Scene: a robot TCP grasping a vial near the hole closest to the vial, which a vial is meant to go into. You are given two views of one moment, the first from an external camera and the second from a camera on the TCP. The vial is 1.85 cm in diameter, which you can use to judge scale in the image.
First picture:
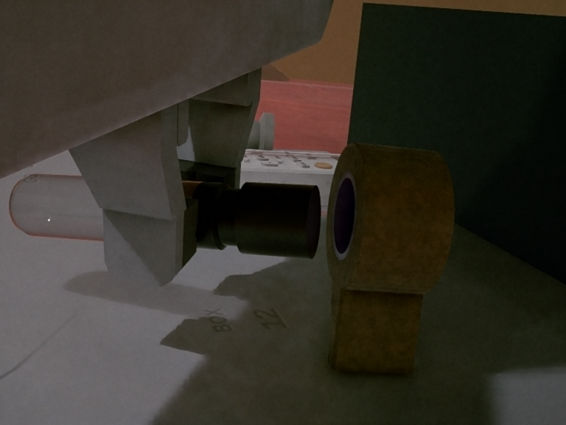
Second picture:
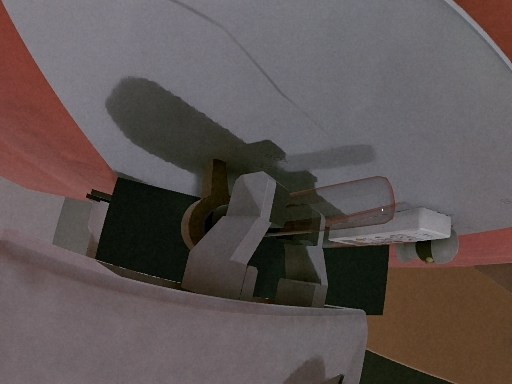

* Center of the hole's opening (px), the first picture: x=343, y=215
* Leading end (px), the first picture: x=314, y=222
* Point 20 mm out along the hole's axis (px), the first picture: x=266, y=208
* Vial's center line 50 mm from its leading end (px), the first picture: x=132, y=210
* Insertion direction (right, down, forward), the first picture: [0.98, 0.08, 0.16]
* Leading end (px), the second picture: x=225, y=222
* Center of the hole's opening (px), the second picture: x=221, y=227
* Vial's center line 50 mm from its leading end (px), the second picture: x=310, y=211
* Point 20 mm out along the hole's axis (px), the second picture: x=235, y=226
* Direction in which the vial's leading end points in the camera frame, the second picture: [-0.77, 0.17, 0.62]
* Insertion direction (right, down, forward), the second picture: [-0.46, 0.15, 0.87]
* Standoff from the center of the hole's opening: 7.6 mm
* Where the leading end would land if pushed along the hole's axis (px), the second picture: x=220, y=223
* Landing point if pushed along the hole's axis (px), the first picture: x=343, y=224
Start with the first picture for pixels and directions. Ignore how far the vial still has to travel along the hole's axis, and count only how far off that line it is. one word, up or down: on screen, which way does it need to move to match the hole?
up
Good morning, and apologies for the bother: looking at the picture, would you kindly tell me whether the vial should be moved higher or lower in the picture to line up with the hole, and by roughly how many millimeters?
Higher, by 2.2 mm
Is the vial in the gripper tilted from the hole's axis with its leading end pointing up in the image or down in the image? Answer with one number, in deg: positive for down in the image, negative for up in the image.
-1
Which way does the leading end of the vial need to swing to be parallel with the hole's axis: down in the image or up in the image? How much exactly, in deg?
Down, 1 deg
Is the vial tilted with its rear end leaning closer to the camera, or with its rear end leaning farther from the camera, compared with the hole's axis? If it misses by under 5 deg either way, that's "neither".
Farther
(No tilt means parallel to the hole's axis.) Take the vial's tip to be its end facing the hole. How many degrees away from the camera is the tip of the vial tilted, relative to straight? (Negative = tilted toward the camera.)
-23°
